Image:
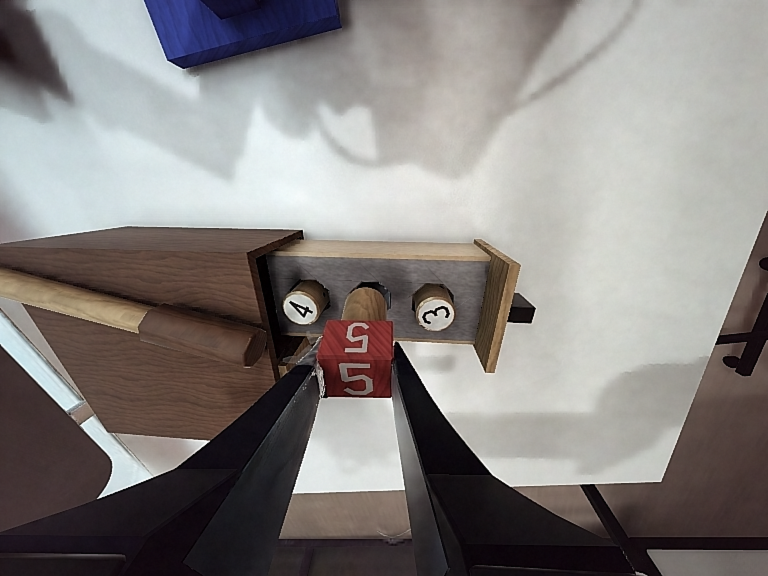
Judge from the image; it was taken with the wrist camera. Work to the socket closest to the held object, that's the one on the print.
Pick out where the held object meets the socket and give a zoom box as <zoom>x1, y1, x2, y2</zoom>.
<zoom>280, 220, 470, 410</zoom>
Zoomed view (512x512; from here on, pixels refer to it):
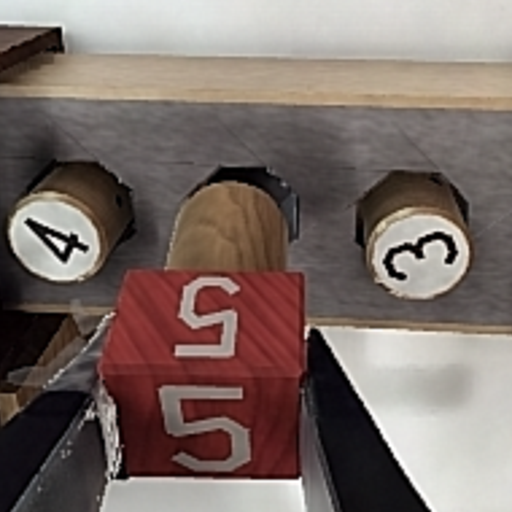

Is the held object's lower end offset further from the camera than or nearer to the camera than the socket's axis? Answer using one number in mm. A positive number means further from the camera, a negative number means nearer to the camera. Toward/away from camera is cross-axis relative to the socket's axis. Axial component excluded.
-11.9

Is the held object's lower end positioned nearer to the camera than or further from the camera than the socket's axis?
nearer

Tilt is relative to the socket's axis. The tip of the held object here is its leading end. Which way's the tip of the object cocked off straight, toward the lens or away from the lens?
Toward

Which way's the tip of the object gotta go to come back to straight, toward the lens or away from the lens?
Away

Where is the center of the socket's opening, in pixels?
(244, 216)

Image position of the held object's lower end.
(233, 219)

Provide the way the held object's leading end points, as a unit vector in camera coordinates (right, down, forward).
[0.02, -0.60, 0.80]

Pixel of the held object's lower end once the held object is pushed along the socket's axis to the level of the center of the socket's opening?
(247, 174)

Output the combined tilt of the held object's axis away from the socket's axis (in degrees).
14 degrees
